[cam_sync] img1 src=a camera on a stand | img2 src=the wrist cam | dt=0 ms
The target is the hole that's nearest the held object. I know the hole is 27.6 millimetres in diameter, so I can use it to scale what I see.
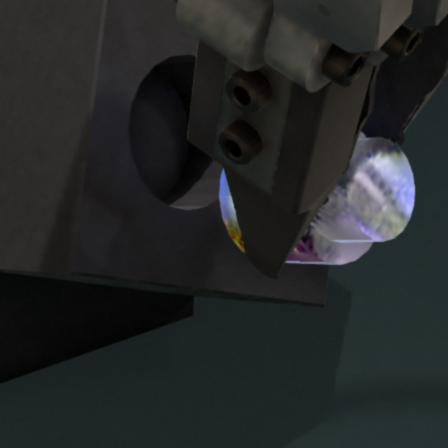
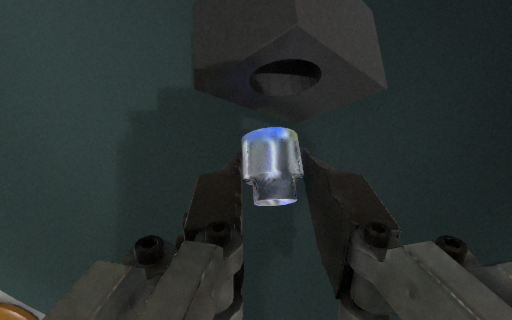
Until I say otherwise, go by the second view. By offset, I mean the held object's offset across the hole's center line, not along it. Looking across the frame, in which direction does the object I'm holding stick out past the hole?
To the left.
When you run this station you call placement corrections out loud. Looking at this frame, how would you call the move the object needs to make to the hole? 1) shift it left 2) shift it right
2
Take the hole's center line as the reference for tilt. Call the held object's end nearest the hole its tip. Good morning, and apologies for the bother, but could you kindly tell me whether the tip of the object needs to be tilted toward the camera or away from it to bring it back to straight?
Toward
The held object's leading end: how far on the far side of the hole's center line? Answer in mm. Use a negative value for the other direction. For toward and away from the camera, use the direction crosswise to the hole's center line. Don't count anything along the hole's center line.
7.9
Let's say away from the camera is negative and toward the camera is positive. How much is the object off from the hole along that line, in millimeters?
-7.9 mm
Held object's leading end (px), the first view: (264, 196)
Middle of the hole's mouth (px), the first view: (189, 132)
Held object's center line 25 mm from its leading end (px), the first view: (376, 189)
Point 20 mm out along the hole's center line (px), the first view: (269, 128)
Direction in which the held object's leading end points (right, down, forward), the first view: [-0.71, 0.06, 0.70]
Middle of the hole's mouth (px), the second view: (285, 79)
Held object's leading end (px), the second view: (269, 136)
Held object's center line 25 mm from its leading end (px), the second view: (275, 199)
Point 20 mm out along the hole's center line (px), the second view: (290, 128)
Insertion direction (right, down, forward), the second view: [-0.07, -0.96, 0.26]
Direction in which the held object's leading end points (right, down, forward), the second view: [-0.08, -0.95, 0.31]
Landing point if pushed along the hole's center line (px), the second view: (265, 91)
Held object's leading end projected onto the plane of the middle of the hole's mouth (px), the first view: (186, 196)
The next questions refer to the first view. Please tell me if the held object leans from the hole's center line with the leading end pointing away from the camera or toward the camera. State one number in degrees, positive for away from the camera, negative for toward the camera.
1.4
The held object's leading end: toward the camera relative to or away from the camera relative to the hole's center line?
Toward
